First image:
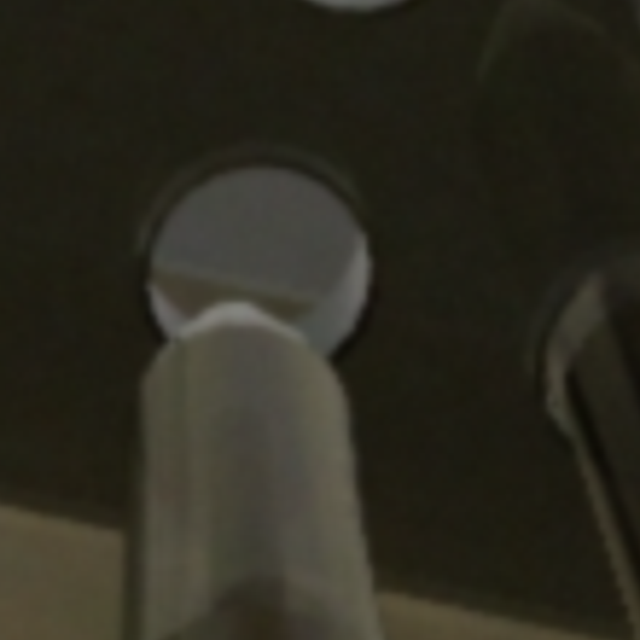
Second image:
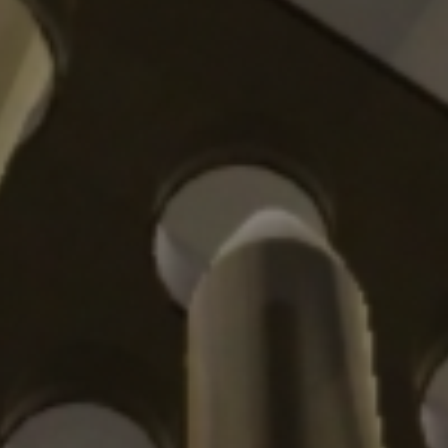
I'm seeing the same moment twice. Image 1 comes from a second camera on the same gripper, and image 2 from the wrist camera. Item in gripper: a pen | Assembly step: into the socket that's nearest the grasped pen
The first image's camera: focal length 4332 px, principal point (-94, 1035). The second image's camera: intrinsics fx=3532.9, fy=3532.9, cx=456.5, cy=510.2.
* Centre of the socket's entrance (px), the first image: (259, 276)
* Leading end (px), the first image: (233, 333)
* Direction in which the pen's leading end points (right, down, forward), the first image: [0.05, -0.43, 0.90]
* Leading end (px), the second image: (273, 232)
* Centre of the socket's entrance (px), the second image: (241, 249)
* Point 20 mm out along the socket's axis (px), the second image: (236, 352)
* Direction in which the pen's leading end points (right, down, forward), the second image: [-0.06, -0.39, 0.92]
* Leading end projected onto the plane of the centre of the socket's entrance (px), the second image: (273, 223)
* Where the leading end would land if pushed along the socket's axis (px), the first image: (231, 322)
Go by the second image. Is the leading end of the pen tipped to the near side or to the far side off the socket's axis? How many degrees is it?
1 degree to the near side
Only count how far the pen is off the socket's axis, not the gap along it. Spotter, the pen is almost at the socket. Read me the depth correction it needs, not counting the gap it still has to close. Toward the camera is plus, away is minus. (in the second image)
-1.8 mm
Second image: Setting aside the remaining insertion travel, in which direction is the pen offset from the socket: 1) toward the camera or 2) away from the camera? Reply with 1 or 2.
1
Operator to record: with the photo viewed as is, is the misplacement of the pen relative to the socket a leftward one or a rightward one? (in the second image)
Rightward
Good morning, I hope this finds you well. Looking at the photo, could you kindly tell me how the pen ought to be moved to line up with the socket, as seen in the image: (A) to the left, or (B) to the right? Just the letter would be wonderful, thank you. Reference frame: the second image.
A
